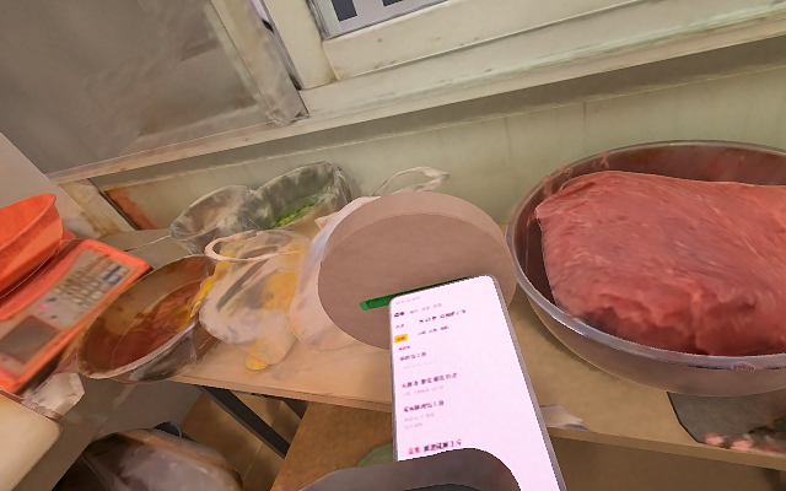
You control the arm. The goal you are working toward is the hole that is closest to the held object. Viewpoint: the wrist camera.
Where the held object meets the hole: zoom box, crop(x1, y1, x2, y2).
crop(310, 170, 600, 460)
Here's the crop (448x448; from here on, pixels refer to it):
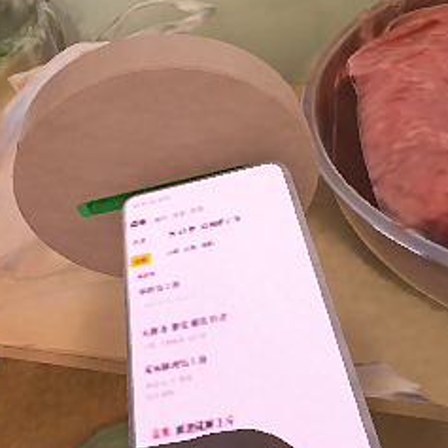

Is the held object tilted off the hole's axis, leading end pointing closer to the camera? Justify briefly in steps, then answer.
If it were straight, the held object would be seen about 46° from end-on
It's seen about 48° from end-on
Its back end leans 48 - 46 = 2° farther from the camera, so its leading end points closer to the camera
Answer: Yes

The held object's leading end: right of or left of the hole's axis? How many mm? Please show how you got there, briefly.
Leading end at (201,181), hole at (164,191)
Gap along the axis ≈ 6.3 mm
Pushed straight in, it lands at (200,171)
Its miss has a component of 37.3 px right
Scale that way ≈ 2.15 px/mm
Offset = 37.3 / 2.15 = 17.3 mm
Answer: 17.3 mm right

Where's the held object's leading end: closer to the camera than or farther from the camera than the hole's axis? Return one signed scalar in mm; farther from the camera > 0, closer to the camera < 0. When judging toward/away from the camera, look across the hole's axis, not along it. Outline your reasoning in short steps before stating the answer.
Leading end at (201,181), hole at (164,191)
Gap along the axis ≈ 6.3 mm
Pushed straight in, it lands at (200,171)
Its miss has a component of 16.0 px closer to the camera
Scale that way ≈ 1.51 px/mm
Offset = 16.0 / 1.51 = 10.6 mm
Answer: -10.6

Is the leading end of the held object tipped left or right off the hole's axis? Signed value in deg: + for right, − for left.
-1

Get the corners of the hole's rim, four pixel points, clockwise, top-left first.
(84,203), (244,165), (248,179), (91,215)

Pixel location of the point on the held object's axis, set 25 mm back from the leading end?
(209,225)

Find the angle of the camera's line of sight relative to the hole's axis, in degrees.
46

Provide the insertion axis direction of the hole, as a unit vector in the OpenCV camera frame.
[-0.01, -0.63, 0.77]

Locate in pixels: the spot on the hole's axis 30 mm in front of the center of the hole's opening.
(168,241)

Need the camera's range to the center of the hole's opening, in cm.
28.6 cm

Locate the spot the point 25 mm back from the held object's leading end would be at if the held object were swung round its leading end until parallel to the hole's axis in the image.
(207,224)

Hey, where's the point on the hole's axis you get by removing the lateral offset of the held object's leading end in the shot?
(165,201)
